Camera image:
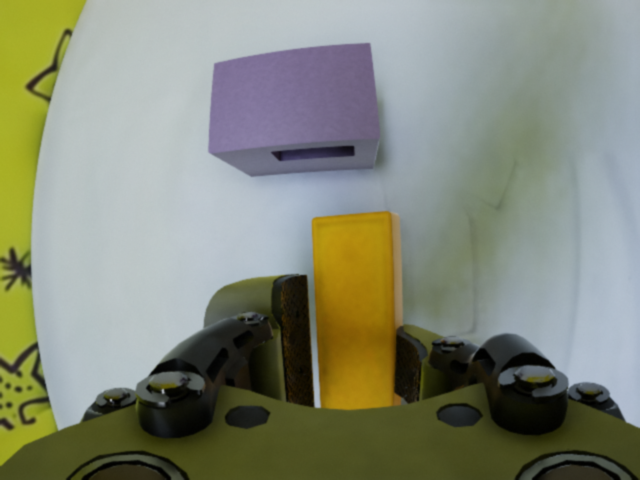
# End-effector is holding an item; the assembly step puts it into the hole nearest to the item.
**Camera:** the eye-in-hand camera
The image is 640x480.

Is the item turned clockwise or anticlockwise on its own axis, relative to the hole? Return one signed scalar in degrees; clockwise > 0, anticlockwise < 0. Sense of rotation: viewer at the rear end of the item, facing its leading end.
-22
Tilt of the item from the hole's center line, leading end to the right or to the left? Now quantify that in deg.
0°
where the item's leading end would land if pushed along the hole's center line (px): [351, 144]
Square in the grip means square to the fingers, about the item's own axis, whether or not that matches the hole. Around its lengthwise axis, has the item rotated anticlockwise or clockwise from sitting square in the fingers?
anticlockwise
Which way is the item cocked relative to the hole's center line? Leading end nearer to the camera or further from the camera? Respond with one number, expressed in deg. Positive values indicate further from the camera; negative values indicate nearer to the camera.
+1
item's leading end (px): [355, 215]
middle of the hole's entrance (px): [314, 153]
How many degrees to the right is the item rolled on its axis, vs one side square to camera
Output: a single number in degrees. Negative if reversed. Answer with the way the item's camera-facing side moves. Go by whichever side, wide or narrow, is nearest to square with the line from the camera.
-22
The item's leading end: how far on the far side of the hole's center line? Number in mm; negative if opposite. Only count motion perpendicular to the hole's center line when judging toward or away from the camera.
-10
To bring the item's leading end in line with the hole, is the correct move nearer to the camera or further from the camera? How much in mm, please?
10 mm further
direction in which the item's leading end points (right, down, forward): [-0.04, -1.00, 0.01]
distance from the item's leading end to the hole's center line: 17 mm
